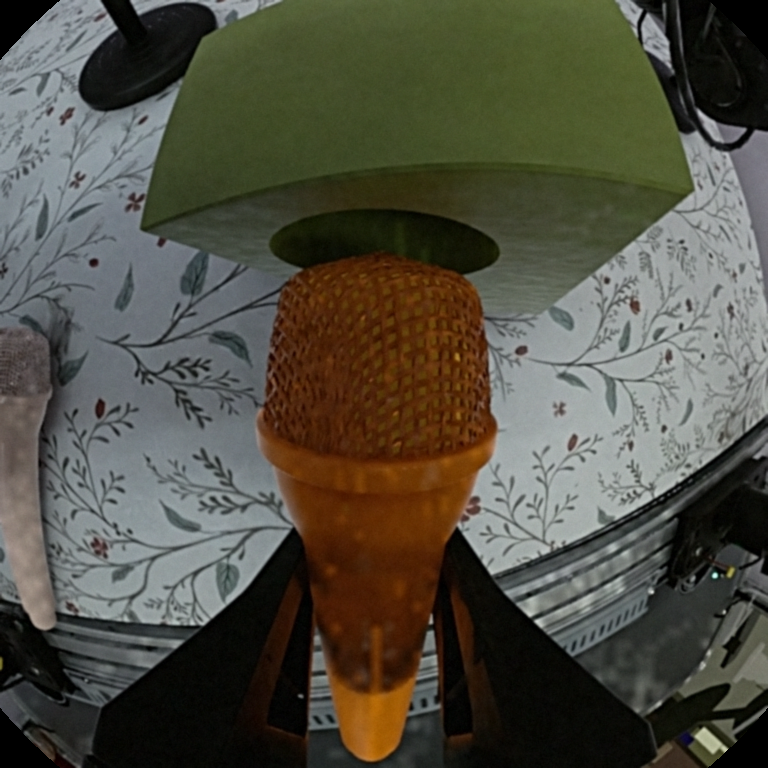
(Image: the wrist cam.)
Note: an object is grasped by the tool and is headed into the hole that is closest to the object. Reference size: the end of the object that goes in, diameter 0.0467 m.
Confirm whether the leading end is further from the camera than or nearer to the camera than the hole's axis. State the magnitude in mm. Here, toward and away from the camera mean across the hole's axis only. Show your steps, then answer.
Leading end at [381, 250], hole at [384, 254]
Gap along the axis ≈ 1.7 mm
Pushed straight in, it lands at [381, 242]
Its miss has a component of 12.2 px nearer to the camera
Scale that way ≈ 1.43 px/mm
Offset = 12.2 / 1.43 = 8.5 mm
Answer: nearer, 8.5 mm

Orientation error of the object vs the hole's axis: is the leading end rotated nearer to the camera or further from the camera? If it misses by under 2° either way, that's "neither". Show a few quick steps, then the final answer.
Leading end at [381, 250]
50 mm back along its center line: [375, 483]
If it were straight, that would be at [372, 499]
The difference has a component of 13.9 px further from the camera
At about 1.74 px/mm, that's 13.9 / 1.74 = 8.0 mm
Its tail end leans asin(8.0 / 50) = 9° that way, so its leading end points nearer to the camera
Answer: nearer

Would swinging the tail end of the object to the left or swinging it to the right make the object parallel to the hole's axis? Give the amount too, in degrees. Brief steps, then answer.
Leading end at [381, 250]
50 mm back along its center line: [375, 483]
If it were straight, that would be at [372, 499]
The difference has a component of 2.4 px to the right
At about 4.64 px/mm, that's 2.4 / 4.64 = 0.5 mm
Its tail end leans asin(0.5 / 50) = 1° that way, so its leading end points to the left
Answer: left, 1°

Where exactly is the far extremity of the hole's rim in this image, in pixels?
[382, 279]

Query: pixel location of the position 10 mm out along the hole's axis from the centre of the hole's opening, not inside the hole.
[382, 298]

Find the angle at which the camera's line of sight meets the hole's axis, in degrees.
73°

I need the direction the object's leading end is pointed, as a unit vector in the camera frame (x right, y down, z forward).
[0.03, -0.97, -0.24]
